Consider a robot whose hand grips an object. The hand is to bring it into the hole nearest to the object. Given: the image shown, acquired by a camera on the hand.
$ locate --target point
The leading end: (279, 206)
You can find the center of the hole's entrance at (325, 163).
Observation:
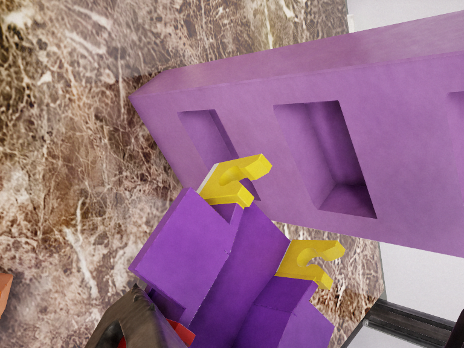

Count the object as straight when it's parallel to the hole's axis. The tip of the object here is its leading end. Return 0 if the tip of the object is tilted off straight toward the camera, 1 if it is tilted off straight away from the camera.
0
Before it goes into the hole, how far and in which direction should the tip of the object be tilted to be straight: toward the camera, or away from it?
3° away from the camera
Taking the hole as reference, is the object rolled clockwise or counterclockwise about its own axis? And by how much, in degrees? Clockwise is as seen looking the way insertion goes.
Counterclockwise, 11°
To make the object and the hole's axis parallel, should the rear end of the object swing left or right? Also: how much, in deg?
Left, 9°
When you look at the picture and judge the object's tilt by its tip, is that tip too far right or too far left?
The tip is too far left.
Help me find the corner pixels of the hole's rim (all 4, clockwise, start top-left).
(270, 105), (338, 100), (377, 219), (315, 209)
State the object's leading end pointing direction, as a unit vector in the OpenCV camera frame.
[0.46, -0.74, 0.48]
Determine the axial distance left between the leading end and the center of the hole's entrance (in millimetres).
32 mm
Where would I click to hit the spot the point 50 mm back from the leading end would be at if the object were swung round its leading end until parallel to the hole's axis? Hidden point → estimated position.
(203, 304)
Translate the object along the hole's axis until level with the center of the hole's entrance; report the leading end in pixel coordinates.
(317, 158)
